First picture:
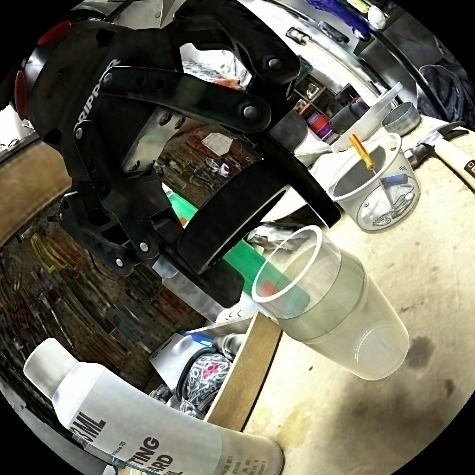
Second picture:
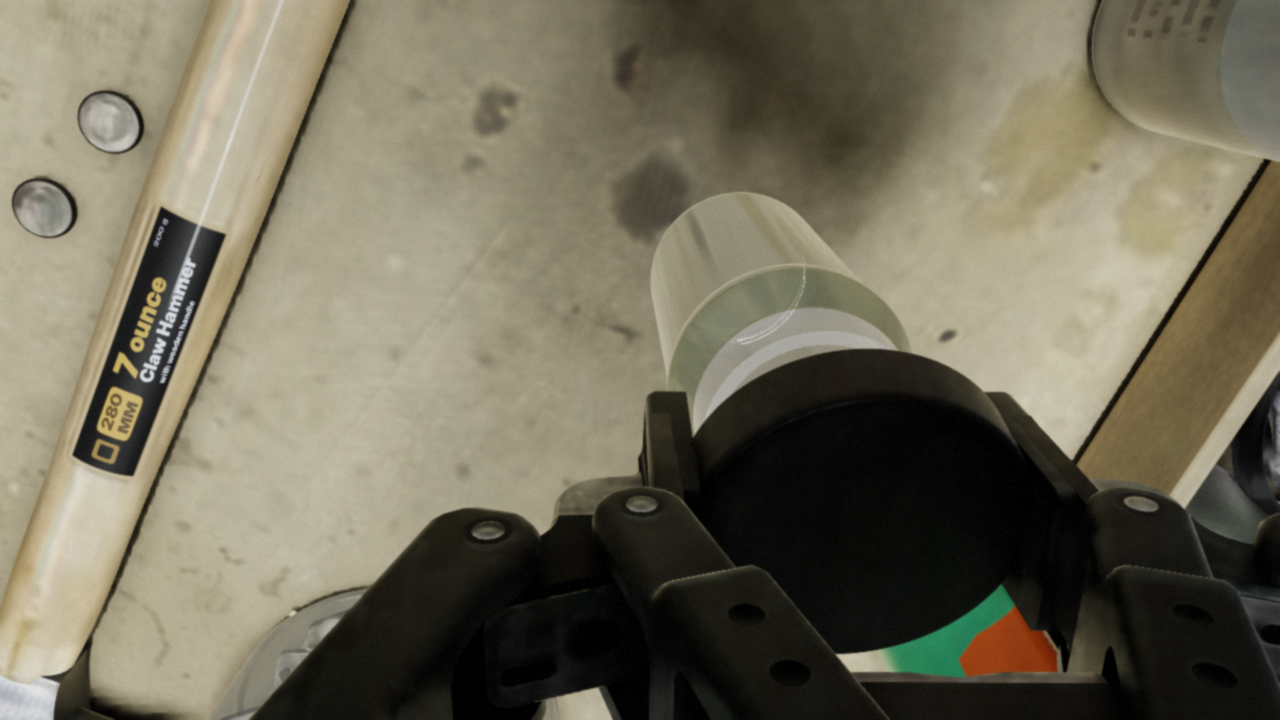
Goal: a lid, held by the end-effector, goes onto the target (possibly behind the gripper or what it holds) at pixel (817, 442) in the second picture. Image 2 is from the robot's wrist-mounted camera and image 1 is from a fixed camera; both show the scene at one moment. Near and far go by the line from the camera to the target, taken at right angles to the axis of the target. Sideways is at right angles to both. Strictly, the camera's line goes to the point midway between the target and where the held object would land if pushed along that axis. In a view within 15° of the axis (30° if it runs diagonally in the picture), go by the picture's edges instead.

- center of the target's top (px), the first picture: (284, 261)
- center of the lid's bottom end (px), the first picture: (247, 228)
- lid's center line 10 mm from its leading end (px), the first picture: (229, 210)
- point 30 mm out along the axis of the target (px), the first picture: (229, 213)
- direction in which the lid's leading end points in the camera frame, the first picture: [0.69, 0.72, -0.08]
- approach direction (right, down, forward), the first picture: [0.75, 0.65, 0.13]
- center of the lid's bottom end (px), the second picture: (842, 486)
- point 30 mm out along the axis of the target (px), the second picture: (862, 533)
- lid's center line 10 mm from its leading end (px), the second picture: (856, 533)
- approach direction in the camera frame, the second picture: [-0.05, -0.36, 0.93]
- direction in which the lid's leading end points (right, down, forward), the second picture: [-0.03, -0.56, 0.83]
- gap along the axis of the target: 20.9 mm
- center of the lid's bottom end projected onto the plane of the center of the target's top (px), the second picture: (812, 427)
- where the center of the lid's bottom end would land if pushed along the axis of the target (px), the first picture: (286, 263)

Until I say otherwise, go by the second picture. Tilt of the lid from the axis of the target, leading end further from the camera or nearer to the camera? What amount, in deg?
11.2° nearer

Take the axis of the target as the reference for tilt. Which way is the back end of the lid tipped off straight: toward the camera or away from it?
The back end is tipped away from the camera.

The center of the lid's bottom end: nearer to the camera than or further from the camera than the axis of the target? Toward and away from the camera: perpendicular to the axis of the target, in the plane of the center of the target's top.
nearer

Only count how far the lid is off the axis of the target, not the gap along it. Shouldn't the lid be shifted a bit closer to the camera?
No

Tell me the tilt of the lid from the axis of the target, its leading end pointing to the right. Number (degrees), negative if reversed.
6.4

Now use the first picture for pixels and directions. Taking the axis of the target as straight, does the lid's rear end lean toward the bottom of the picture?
no

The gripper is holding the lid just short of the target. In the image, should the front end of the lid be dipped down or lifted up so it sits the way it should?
up
